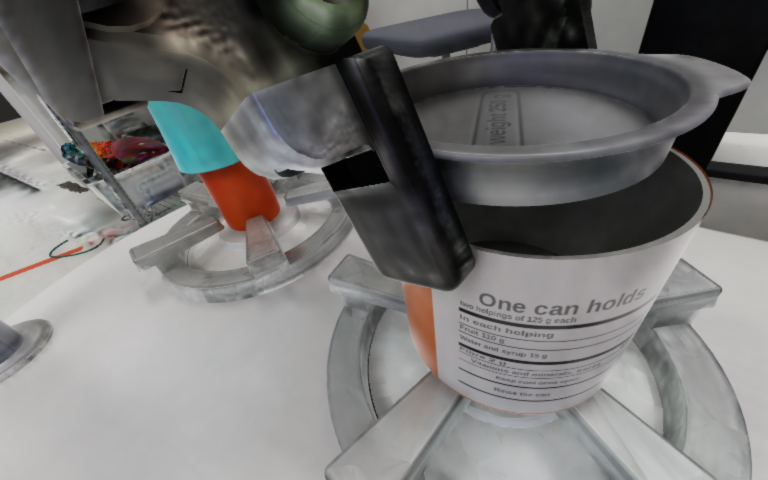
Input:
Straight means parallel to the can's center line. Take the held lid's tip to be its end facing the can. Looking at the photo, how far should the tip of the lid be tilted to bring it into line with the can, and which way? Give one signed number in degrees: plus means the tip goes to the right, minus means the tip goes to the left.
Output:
2°

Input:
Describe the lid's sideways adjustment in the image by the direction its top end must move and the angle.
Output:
Left, 2°

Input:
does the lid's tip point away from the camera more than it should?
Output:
yes

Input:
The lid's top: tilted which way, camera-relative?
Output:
Toward the camera.

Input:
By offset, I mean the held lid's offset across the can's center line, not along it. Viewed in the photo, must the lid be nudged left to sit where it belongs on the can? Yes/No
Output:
No

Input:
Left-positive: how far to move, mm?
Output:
-6 mm

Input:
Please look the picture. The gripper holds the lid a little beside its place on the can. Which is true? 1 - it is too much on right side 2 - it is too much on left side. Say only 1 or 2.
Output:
2

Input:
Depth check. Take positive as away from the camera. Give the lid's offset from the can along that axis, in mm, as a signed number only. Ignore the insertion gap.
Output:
+1
